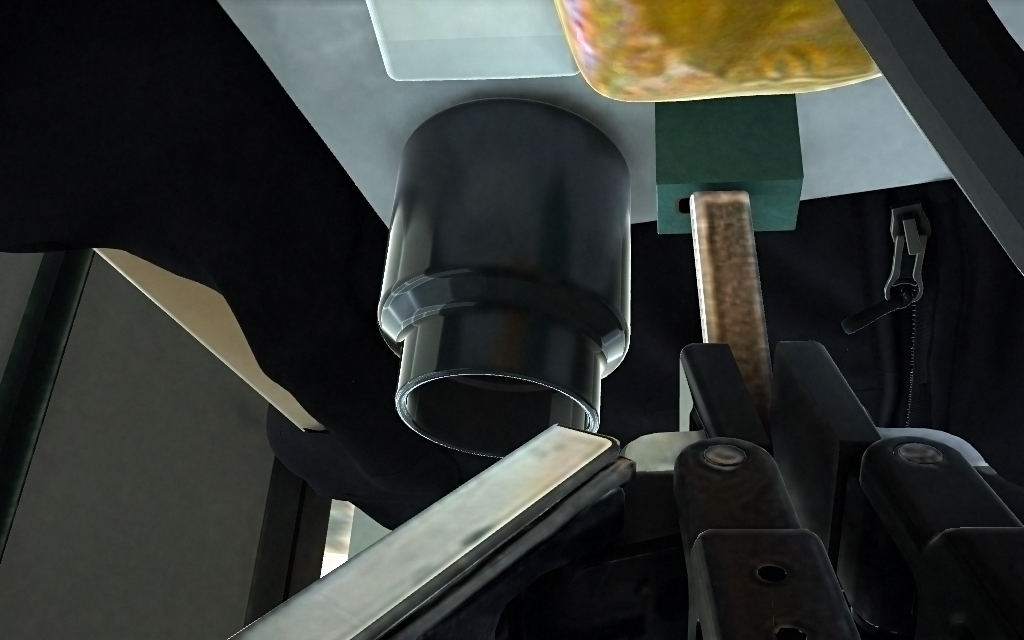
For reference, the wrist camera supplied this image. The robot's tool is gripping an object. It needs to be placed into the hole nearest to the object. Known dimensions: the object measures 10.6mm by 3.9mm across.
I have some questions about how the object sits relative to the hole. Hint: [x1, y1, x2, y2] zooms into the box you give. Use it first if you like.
[580, 160, 830, 410]
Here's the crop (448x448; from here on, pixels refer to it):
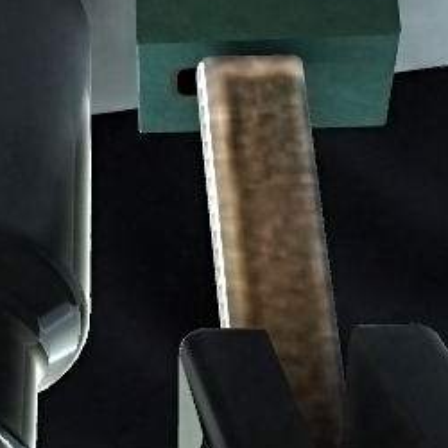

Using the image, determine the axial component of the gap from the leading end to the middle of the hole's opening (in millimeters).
1.2 mm

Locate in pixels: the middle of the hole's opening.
[232, 80]

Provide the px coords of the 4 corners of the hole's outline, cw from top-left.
[177, 68], [290, 65], [287, 92], [176, 96]

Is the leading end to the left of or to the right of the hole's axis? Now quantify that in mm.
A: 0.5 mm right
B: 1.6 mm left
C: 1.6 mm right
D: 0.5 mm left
C

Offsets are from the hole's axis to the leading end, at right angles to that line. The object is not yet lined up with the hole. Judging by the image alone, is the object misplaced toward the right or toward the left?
Toward the right

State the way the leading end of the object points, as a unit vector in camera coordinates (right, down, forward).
[0.00, -0.87, 0.49]

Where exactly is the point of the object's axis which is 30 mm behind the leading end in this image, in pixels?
[277, 321]

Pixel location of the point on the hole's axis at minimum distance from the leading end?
[233, 90]

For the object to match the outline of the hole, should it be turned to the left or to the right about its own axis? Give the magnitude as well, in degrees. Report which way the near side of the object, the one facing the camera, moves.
left, 4°

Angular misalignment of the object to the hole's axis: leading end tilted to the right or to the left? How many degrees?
left, 3°

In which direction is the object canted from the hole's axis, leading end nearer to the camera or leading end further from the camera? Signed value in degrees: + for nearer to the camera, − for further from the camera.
2

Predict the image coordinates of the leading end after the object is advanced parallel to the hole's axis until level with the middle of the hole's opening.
[247, 53]

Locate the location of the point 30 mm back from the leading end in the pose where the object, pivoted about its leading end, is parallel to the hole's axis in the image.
[261, 318]

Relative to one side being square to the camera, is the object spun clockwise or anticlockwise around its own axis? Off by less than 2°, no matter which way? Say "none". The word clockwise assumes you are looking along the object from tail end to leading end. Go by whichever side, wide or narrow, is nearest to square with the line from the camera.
clockwise

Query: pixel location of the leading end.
[248, 63]

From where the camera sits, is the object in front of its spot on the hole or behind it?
in front

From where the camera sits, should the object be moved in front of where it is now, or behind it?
behind

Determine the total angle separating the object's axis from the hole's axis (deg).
3°
